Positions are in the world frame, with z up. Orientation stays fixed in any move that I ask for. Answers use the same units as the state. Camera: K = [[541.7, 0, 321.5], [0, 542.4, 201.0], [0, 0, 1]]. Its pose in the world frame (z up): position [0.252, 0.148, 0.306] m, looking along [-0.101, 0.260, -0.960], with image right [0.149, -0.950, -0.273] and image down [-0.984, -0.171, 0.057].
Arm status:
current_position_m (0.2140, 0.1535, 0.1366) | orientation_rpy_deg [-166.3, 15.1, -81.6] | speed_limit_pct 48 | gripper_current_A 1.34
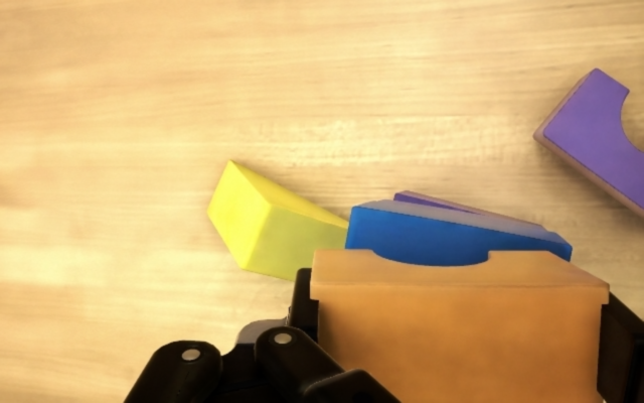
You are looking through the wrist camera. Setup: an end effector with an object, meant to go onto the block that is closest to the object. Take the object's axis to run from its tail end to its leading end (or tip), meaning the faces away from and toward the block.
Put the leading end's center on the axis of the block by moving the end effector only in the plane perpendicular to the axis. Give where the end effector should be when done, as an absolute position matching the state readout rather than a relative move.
(0.2028, 0.1502, 0.1366)
